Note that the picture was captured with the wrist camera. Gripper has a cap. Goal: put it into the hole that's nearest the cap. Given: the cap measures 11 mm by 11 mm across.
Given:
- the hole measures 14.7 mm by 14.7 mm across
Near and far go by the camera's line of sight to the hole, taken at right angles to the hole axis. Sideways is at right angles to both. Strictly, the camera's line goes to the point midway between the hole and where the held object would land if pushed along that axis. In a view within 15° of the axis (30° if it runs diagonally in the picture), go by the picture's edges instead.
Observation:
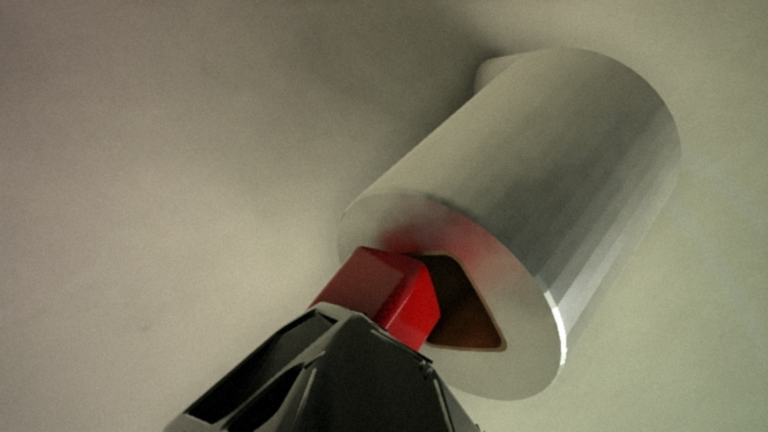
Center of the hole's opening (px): [438, 303]
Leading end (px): [398, 281]
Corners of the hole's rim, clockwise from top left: [373, 259], [454, 252], [508, 350], [424, 345]
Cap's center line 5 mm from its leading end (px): [378, 309]
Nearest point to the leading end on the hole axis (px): [432, 309]
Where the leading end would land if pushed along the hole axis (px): [404, 275]
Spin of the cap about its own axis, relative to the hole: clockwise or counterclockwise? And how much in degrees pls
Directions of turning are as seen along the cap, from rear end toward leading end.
22 deg clockwise
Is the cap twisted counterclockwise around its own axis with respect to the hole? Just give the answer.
No
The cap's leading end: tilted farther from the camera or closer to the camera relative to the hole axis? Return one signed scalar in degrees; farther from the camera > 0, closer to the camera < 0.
-2
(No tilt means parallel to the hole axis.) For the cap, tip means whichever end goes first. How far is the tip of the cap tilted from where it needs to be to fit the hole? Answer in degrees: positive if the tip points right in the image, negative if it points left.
-6°
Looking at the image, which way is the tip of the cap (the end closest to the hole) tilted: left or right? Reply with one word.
left
